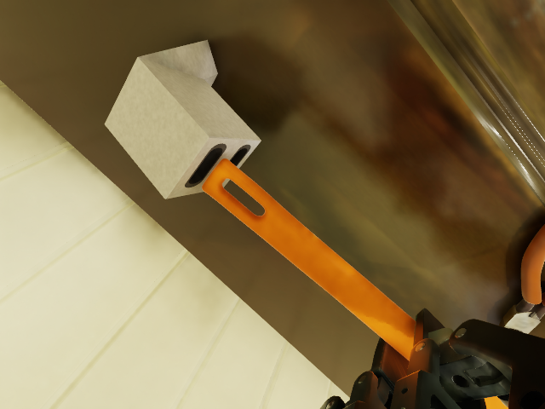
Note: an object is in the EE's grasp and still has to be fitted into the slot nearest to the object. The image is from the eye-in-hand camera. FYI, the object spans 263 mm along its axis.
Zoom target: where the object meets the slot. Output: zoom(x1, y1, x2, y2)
zoom(160, 120, 350, 310)
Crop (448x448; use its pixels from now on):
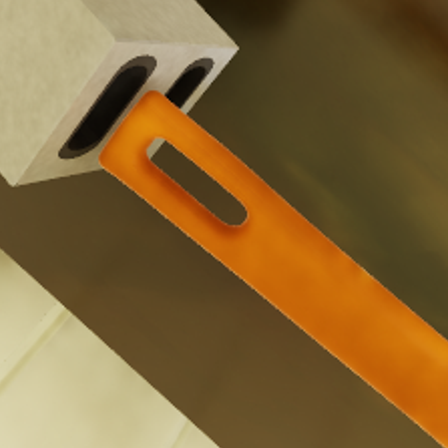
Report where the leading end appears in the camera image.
(121, 122)
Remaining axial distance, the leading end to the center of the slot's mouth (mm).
4.3 mm
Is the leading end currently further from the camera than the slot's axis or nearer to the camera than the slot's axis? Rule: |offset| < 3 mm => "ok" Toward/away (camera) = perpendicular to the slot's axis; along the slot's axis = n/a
ok
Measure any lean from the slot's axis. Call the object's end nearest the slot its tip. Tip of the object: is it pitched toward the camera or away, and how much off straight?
Toward, 15°
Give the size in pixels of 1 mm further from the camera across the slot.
2.0
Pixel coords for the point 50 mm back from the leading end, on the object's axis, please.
(301, 274)
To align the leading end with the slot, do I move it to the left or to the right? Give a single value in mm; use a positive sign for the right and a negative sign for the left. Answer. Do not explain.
-0.3
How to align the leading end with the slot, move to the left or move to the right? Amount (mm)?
left, 0.3 mm
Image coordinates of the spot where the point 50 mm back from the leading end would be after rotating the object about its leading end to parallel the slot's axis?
(279, 304)
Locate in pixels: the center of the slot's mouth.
(107, 109)
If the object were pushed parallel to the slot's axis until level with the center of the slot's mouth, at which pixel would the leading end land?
(108, 107)
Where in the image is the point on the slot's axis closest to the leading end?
(120, 123)
